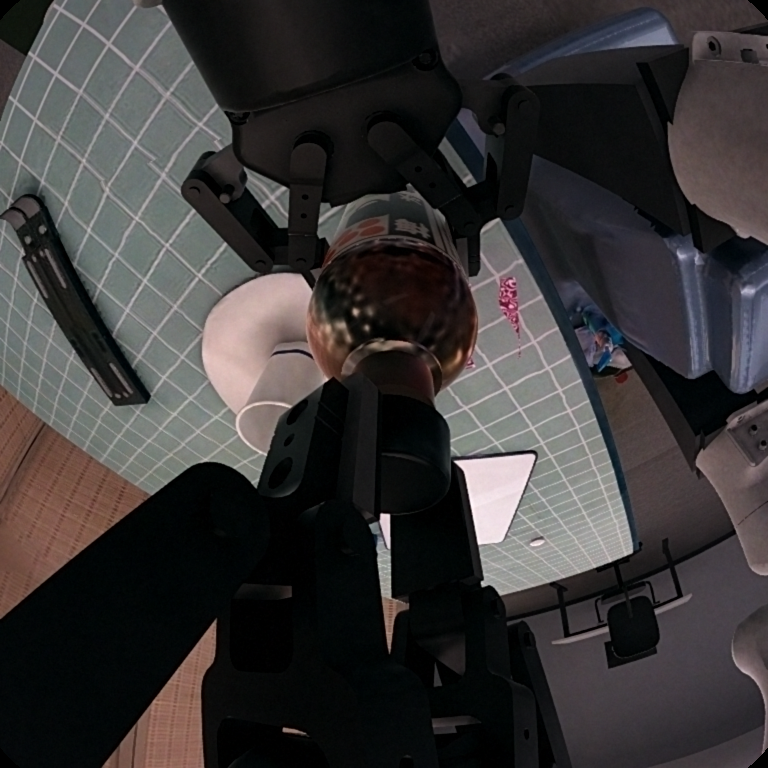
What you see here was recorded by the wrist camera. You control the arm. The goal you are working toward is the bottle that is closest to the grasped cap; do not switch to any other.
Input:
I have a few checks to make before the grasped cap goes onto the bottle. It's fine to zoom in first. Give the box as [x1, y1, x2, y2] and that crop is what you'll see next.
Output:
[300, 330, 490, 520]
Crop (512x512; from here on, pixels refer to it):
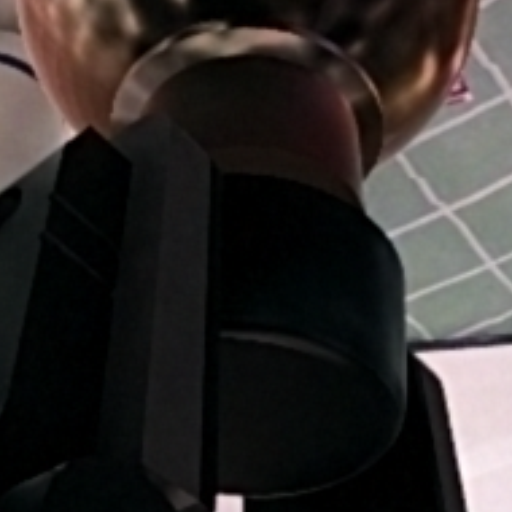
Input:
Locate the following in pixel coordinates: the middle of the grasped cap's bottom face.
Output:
(249, 283)
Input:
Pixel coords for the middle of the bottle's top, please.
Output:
(245, 235)
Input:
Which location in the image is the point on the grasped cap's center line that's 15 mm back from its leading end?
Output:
(235, 411)
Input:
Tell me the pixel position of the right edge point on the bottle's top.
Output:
(367, 235)
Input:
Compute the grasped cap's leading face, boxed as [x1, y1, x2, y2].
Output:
[96, 170, 404, 372]
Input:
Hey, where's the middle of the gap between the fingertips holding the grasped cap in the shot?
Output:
(233, 344)
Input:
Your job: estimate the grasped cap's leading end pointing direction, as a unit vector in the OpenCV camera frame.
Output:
[0.10, -0.67, 0.74]
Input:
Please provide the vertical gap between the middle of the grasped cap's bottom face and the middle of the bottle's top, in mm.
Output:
6.3 mm
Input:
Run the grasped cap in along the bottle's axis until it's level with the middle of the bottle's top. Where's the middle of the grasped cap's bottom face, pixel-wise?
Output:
(249, 236)
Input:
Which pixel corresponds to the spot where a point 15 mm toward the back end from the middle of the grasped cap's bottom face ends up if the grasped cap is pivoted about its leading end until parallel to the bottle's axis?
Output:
(248, 414)
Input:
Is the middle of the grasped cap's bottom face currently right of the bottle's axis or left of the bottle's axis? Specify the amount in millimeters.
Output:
Right, 0.4 mm
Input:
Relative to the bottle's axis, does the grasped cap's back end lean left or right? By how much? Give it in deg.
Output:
Left, 5°
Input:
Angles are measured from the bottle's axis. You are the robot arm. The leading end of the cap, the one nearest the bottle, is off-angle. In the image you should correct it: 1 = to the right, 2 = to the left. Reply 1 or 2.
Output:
2
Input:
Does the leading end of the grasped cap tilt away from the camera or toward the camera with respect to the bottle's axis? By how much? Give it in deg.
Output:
Away, 1°
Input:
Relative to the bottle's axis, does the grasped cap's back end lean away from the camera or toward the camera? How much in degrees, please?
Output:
Toward, 1°
